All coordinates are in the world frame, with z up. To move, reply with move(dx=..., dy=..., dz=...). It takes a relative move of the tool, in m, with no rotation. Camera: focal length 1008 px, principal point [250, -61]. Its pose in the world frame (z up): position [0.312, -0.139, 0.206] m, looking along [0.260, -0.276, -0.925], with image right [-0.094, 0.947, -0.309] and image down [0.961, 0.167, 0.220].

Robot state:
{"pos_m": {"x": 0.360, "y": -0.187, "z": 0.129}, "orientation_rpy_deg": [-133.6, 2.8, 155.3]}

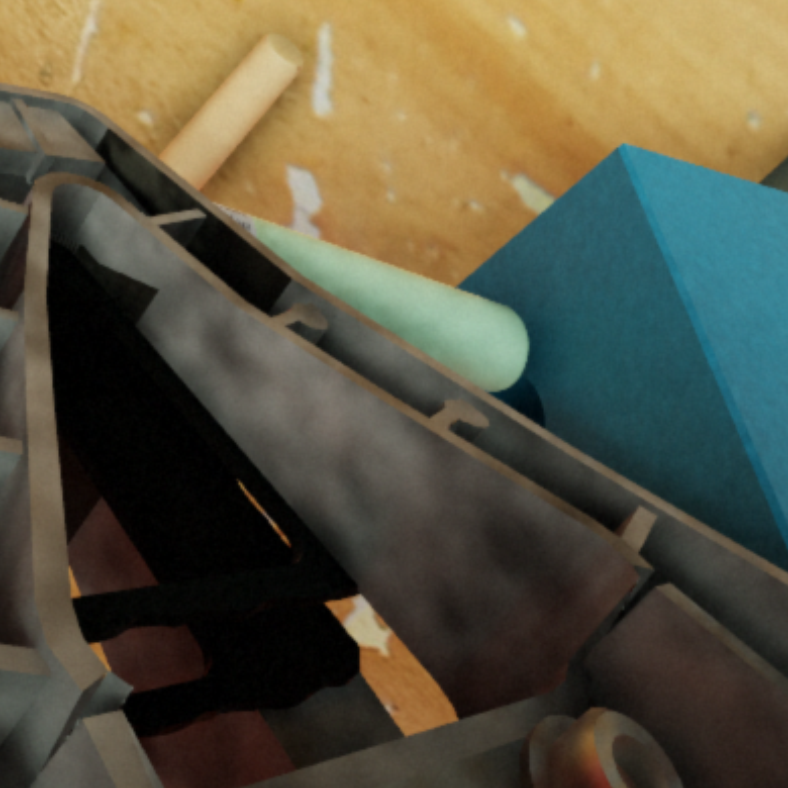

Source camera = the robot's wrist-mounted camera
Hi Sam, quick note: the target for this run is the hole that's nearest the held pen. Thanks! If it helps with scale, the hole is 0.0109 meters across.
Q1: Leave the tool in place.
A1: move(dx=0.000, dy=0.000, dz=0.000)
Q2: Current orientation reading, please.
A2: [-133.6, 2.8, 155.3]
